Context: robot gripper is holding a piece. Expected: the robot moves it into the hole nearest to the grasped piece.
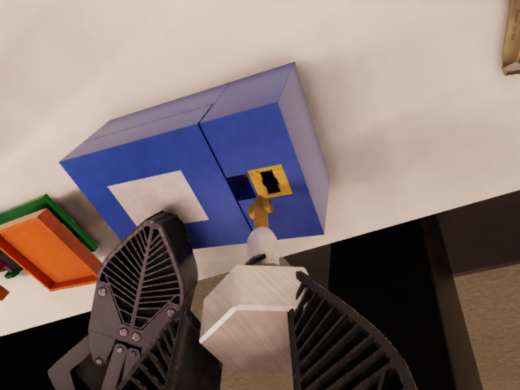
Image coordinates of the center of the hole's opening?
(270, 182)

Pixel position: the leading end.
(259, 197)

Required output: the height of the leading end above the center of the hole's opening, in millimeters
10 mm

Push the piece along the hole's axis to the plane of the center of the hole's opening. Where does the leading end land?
(264, 185)

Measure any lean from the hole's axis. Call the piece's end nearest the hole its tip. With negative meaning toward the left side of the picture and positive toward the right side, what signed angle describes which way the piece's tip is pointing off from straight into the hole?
-13°

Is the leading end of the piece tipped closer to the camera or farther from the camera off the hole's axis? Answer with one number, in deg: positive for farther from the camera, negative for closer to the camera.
+6

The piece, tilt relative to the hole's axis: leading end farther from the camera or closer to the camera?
farther

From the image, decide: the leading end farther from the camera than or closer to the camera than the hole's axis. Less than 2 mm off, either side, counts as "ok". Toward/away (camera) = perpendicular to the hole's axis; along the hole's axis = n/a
farther

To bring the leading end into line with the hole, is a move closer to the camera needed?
yes
